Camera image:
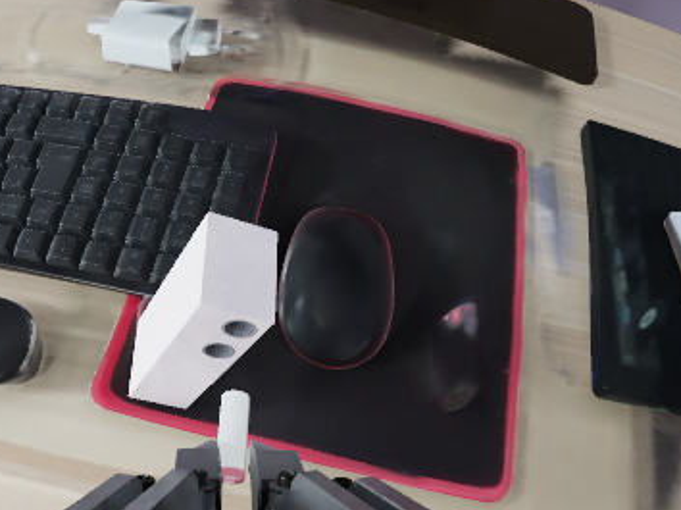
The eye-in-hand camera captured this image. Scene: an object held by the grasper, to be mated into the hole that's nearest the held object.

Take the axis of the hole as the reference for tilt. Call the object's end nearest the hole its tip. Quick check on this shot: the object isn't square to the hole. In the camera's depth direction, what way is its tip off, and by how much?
Away from the camera, 7°

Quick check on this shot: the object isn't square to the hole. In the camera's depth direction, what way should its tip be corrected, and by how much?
Toward the camera, 7°

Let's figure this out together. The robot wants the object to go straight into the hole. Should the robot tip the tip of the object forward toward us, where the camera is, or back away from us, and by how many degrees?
Forward toward us, 7 degrees.
